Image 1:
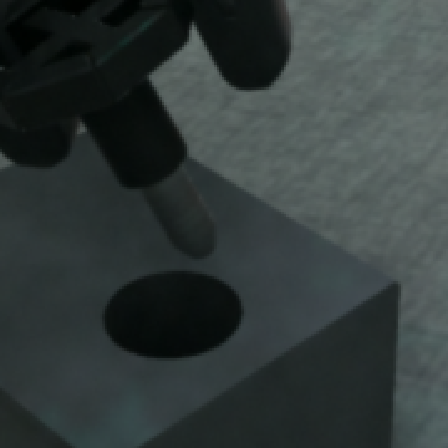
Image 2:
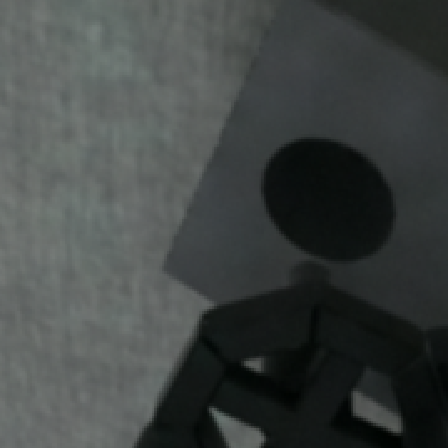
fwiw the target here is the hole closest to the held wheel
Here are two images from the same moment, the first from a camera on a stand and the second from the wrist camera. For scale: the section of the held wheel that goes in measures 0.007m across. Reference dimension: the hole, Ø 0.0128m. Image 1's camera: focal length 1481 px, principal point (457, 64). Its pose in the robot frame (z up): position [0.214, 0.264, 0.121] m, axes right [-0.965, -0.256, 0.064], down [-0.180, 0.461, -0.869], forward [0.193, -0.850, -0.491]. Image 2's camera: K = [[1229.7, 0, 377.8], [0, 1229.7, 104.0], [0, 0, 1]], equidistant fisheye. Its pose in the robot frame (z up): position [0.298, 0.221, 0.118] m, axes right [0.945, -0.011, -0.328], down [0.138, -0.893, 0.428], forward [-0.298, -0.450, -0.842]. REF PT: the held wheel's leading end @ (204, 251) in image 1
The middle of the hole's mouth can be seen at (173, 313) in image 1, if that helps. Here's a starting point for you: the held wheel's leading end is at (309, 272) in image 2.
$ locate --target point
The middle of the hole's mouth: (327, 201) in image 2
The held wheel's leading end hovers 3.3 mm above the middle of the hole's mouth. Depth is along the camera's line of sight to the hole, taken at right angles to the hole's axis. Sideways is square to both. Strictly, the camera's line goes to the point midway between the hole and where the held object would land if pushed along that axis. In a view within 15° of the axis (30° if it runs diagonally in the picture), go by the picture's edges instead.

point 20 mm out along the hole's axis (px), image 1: (166, 131)
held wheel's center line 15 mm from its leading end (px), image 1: (134, 131)
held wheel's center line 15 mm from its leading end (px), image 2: (306, 352)
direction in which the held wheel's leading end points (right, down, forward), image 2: [-0.04, -0.29, 0.95]
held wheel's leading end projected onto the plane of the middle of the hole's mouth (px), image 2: (322, 253)
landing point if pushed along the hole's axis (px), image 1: (205, 278)
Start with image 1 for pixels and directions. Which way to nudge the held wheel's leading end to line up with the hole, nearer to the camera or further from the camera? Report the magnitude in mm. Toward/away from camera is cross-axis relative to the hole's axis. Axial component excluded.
nearer, 5 mm
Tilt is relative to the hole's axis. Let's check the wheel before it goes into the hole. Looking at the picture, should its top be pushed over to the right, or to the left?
Right
